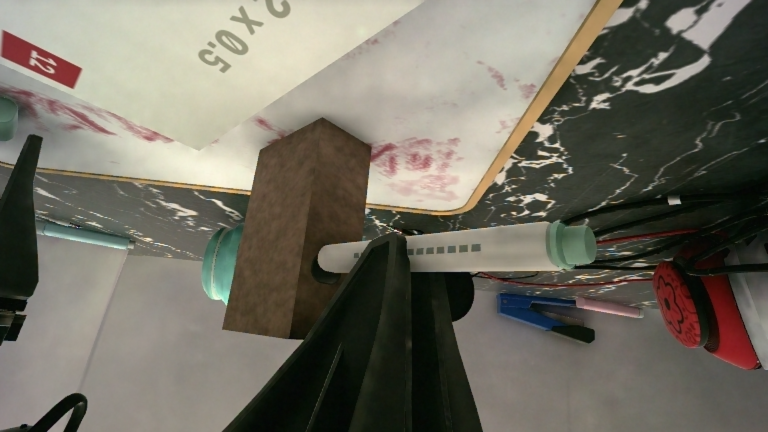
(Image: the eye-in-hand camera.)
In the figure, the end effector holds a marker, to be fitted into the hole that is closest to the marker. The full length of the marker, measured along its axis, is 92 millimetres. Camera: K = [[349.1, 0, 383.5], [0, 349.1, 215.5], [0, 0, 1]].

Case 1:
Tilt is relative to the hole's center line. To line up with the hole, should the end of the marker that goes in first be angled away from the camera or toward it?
toward

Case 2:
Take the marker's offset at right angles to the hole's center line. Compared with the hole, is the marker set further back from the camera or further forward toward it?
Further forward

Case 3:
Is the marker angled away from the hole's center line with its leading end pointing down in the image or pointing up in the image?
up

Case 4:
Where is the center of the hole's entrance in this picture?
(326, 269)

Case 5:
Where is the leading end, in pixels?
(330, 259)

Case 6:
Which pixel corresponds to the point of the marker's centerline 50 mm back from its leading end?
(430, 253)

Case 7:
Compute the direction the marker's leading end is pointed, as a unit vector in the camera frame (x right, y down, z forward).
[-0.69, 0.12, 0.71]

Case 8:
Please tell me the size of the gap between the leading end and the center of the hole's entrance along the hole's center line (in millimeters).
5.8 mm

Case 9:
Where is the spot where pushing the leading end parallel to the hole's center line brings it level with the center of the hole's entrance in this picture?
(321, 260)
